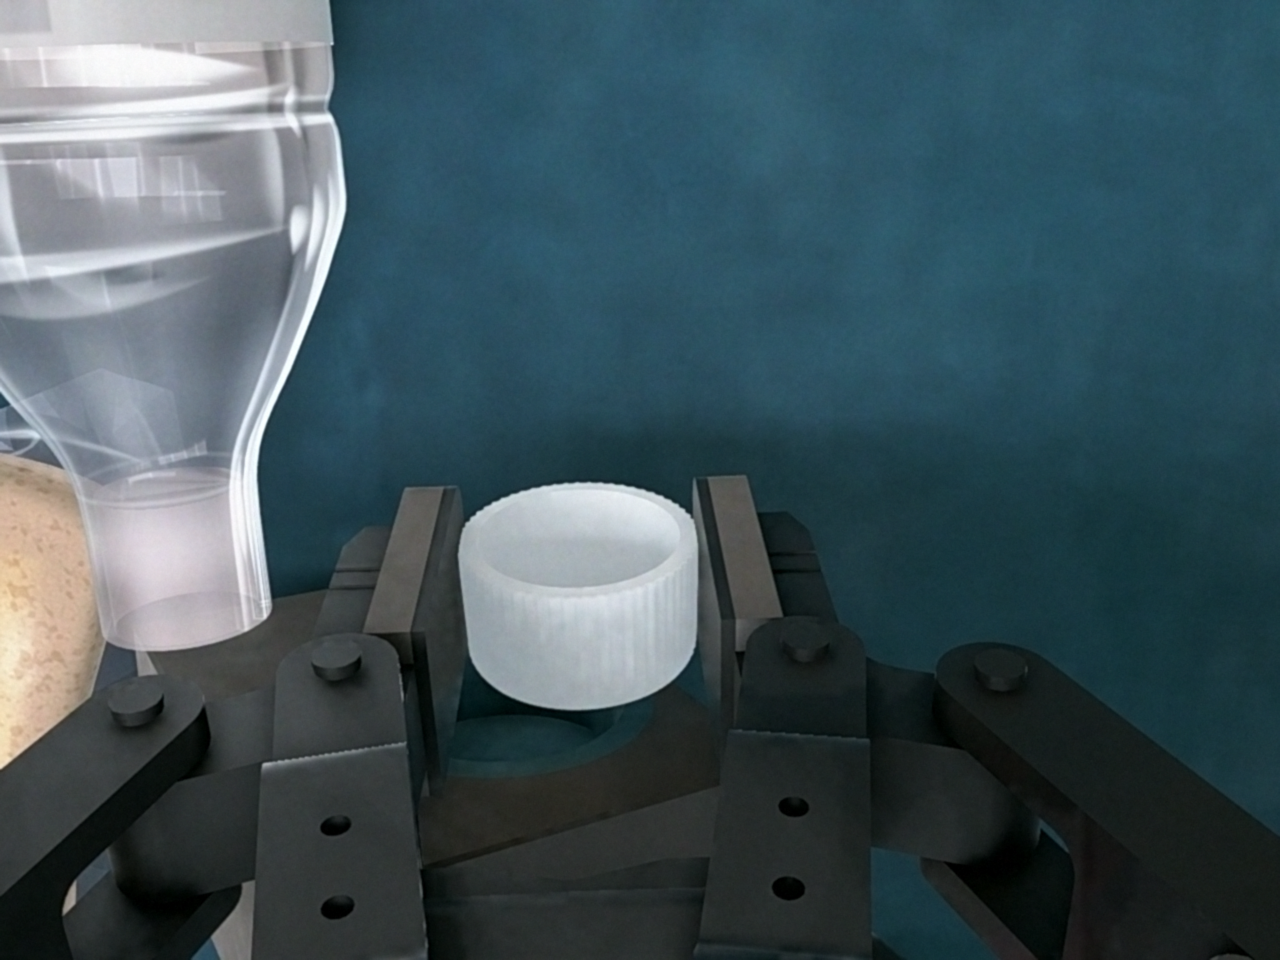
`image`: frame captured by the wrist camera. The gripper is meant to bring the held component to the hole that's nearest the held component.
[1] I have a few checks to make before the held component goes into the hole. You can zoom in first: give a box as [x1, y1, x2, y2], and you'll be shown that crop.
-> [290, 330, 920, 960]
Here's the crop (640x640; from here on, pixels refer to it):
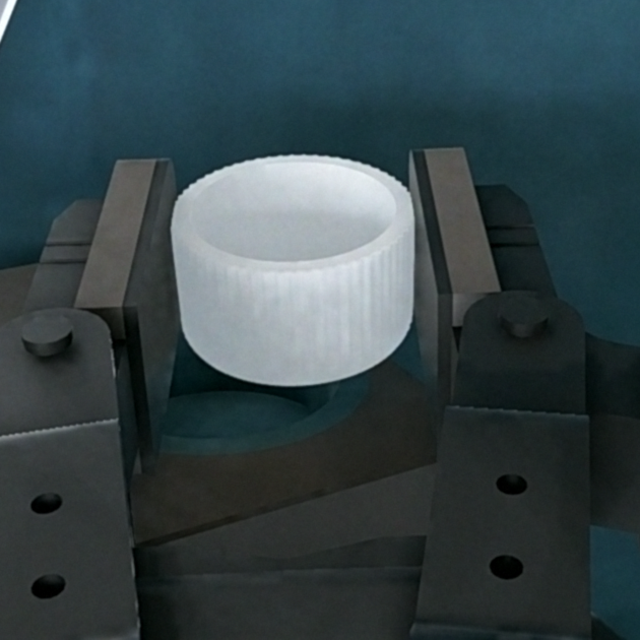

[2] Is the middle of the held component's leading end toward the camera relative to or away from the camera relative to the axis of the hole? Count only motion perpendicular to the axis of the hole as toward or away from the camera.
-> toward

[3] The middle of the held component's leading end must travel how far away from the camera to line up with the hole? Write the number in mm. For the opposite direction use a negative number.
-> 3.3

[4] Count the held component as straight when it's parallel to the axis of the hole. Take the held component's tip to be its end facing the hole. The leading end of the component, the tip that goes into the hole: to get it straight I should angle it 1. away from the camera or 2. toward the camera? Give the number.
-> 2

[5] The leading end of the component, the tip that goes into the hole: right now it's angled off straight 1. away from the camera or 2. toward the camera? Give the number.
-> 1

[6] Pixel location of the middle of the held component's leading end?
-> (297, 323)

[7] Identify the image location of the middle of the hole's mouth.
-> (217, 378)

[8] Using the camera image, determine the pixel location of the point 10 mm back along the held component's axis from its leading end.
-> (295, 259)

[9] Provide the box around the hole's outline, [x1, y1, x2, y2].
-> [92, 327, 339, 438]

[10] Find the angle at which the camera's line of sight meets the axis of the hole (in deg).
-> 64°

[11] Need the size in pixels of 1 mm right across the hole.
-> 7.3

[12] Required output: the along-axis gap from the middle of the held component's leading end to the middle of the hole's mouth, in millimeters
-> 9.3 mm

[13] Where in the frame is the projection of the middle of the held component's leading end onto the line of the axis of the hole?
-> (215, 315)

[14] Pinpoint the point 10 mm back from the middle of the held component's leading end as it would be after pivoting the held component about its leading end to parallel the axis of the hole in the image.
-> (297, 253)

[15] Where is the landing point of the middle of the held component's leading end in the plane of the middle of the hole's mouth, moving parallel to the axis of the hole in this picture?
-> (298, 386)
